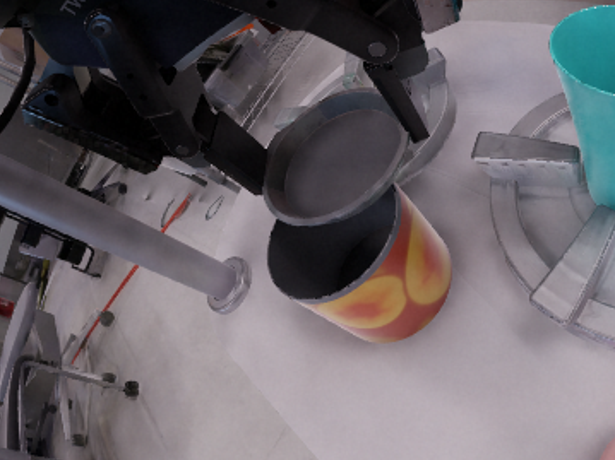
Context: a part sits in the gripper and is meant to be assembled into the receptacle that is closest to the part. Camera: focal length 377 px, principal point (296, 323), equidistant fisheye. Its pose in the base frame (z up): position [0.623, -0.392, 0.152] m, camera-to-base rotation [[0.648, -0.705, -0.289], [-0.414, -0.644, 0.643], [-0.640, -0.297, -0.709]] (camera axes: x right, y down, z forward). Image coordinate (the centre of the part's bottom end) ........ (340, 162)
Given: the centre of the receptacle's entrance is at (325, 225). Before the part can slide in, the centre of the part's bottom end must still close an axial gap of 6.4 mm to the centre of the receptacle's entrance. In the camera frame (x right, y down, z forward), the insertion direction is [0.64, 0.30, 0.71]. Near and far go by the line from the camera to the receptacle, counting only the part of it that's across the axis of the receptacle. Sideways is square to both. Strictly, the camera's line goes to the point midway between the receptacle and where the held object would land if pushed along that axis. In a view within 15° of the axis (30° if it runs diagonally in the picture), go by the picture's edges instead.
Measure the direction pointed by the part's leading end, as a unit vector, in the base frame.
[-0.01, 0.07, -1.00]

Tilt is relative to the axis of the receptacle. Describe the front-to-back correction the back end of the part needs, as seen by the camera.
Leaning away from the camera

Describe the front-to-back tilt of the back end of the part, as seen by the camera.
Leaning toward the camera

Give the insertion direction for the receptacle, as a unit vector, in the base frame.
[0.00, 0.00, -1.00]

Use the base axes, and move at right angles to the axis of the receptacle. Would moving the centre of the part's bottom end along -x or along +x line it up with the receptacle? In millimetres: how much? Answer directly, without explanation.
-x, 23 mm

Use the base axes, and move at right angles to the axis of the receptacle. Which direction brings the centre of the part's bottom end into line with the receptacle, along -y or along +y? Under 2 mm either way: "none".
-y

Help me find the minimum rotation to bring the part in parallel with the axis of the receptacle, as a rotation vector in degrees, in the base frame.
[-4, -1, 0]

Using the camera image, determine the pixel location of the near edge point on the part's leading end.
(383, 195)

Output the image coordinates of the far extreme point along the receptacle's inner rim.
(294, 193)

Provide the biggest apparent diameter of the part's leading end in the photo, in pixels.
141 px

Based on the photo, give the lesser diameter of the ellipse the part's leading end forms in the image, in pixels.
94 px

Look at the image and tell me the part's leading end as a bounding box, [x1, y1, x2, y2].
[284, 109, 407, 225]

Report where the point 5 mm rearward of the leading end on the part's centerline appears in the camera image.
(334, 155)

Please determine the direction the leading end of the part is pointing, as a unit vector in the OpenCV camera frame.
[0.60, 0.26, 0.75]

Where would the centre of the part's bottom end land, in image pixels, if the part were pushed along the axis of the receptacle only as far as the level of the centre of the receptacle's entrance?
(349, 171)

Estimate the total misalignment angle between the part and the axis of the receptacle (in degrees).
3.9 deg
